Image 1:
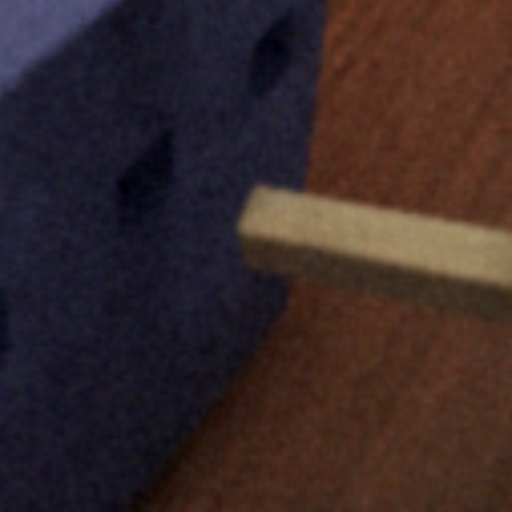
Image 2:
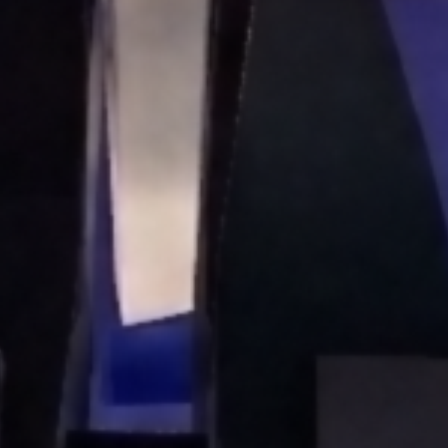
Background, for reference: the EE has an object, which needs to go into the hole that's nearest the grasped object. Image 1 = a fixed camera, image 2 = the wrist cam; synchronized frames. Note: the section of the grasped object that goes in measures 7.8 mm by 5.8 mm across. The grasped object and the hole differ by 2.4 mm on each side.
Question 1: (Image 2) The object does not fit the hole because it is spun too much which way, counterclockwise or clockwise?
counterclockwise
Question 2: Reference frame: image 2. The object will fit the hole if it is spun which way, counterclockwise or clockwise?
clockwise
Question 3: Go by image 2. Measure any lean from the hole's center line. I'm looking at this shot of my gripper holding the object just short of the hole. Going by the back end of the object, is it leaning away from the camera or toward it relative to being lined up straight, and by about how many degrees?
Toward the camera, 14°
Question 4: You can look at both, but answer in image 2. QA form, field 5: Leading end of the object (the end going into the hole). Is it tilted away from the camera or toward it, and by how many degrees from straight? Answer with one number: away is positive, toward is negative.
14°
